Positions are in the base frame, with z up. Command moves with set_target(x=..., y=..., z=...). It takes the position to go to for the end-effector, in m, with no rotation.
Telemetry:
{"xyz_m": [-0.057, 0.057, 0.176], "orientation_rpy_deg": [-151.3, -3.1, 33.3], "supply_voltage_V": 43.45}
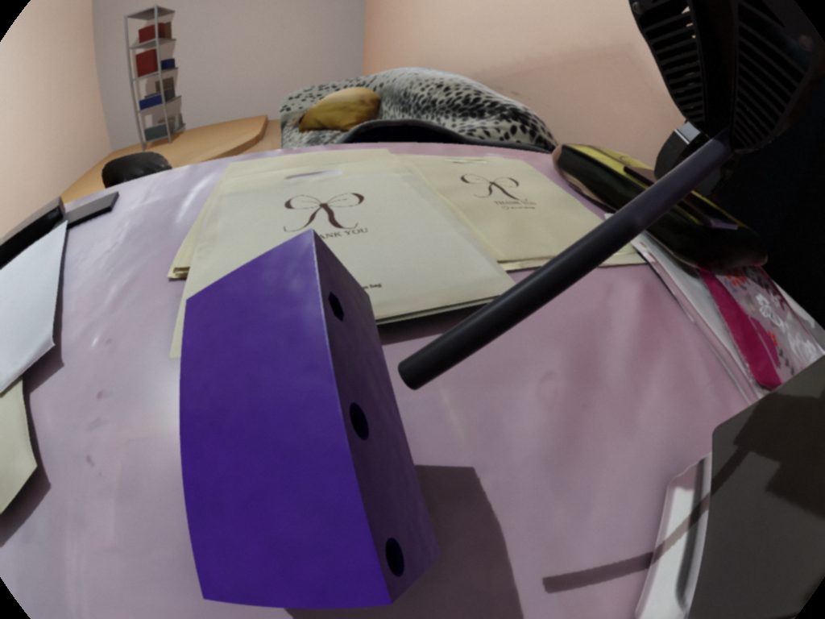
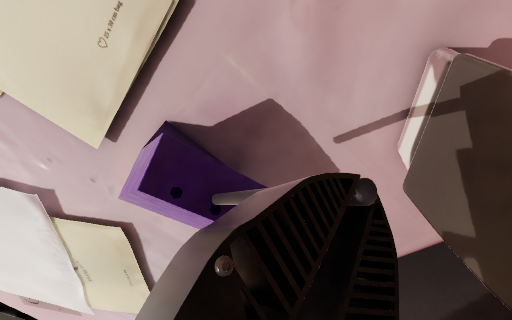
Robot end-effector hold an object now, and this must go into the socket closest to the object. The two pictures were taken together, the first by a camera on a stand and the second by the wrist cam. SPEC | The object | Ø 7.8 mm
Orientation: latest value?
[-151.3, -3.1, 33.3]
